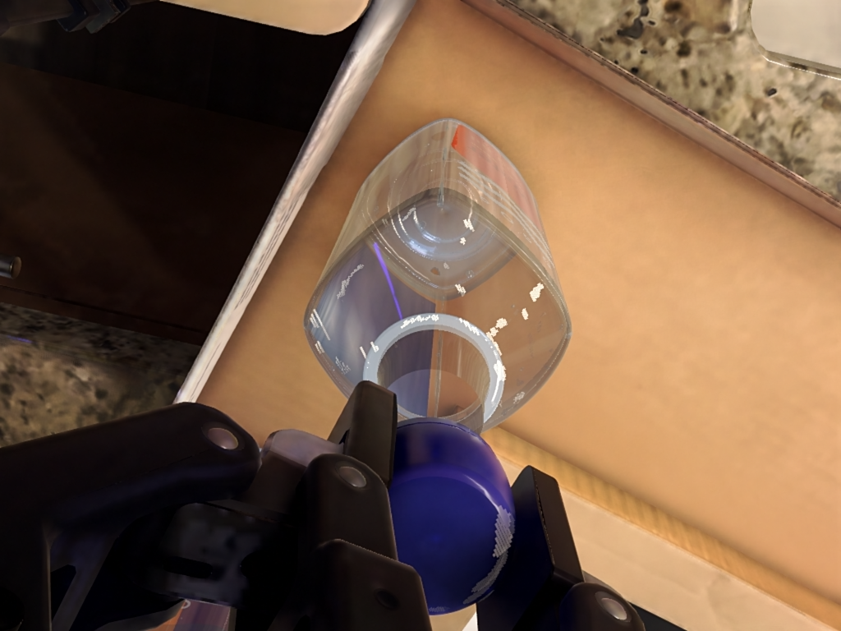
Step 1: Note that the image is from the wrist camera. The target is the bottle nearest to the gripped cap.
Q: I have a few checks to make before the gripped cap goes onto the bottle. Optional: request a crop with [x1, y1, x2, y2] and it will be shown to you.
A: [300, 290, 600, 590]
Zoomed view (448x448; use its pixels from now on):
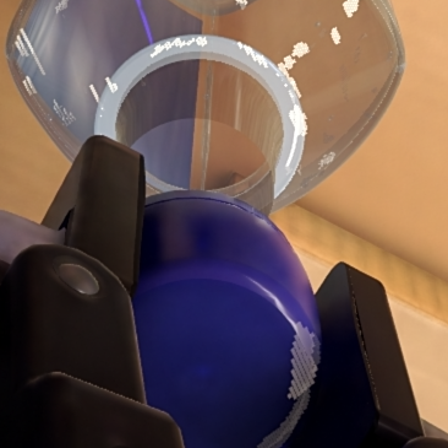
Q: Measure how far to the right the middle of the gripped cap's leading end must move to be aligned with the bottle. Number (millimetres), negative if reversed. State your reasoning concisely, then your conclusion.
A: Leading end at (187, 296), bottle at (195, 190)
Gap along the axis ≈ 26.6 mm
Pushed straight on, it lands at (195, 194)
Its miss has a component of 0.3 px to the right
Scale that way ≈ 6.88 px/mm
Offset = 0.3 / 6.88 = 0.0 mm
So: 0.0
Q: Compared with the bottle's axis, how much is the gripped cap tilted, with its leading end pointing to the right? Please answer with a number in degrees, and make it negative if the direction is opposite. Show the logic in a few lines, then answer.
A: Leading end at (187, 296)
20 mm back along its center line: (196, 373)
If it were straight, that would be at (180, 395)
The difference has a component of 14.3 px to the right
At about 8.91 px/mm, that's 14.3 / 8.91 = 1.6 mm
Its tail end leans asin(1.6 / 20) = 5° that way, so its leading end points to the left
So: -5
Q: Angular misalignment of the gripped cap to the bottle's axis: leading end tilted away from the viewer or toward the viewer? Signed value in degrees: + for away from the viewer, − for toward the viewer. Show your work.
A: If it were straight, the gripped cap would be seen about 33° from end-on
It's seen about 25° from end-on
Its tail end leans 33 - 25 = 8° toward the viewer, so its leading end points away from the viewer
So: +8
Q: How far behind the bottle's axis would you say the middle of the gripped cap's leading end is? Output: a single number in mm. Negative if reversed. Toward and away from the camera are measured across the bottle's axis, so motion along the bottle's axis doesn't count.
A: +0.5
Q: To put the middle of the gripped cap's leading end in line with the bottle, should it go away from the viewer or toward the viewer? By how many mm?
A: 0.5 mm toward
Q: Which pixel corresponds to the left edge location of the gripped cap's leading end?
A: (70, 291)
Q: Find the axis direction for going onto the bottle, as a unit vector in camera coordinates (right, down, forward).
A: [0.05, -0.38, 0.93]
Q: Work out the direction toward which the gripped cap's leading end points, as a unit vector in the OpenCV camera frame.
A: [-0.04, -0.24, 0.97]
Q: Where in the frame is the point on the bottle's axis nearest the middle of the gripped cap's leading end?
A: (187, 292)
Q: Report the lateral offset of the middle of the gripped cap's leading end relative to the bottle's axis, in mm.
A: 0.5
